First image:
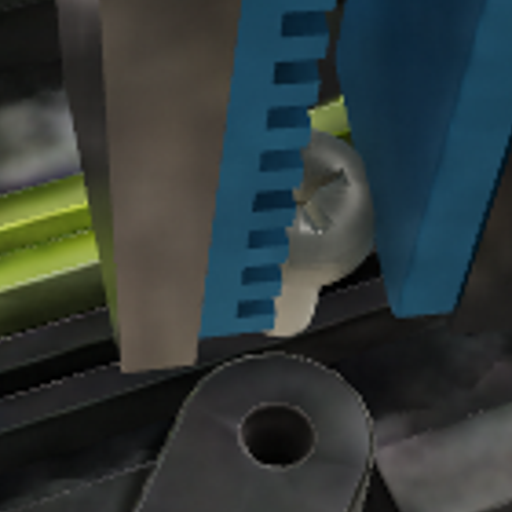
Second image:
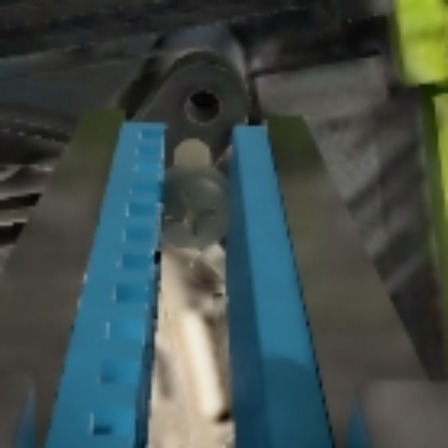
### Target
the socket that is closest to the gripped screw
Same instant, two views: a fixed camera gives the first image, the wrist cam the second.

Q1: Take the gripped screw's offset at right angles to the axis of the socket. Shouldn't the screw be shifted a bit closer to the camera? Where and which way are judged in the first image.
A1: No

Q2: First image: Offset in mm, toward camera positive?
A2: 0.8 mm

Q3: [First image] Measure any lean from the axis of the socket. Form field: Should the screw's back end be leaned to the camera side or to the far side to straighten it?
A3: The back end should be leaned 4° to the far side.

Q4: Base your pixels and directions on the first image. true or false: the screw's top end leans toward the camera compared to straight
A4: true

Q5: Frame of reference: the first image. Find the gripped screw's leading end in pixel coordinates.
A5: (278, 307)

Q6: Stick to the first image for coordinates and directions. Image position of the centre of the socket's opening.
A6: (277, 435)

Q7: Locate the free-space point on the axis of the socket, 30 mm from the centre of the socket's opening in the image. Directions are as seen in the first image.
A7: (305, 199)

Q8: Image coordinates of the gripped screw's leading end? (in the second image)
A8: (192, 154)

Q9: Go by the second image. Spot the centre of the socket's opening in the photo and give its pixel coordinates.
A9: (203, 106)

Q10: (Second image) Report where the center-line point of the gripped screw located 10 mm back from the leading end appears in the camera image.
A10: (191, 192)

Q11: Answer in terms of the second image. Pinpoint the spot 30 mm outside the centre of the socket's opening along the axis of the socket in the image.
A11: (200, 184)

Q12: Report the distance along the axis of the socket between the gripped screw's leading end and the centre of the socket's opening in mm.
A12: 18.8 mm

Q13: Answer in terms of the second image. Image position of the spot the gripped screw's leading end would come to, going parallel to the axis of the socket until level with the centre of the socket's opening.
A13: (195, 110)

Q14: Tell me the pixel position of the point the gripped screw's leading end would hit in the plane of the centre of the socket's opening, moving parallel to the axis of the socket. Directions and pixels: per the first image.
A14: (263, 445)
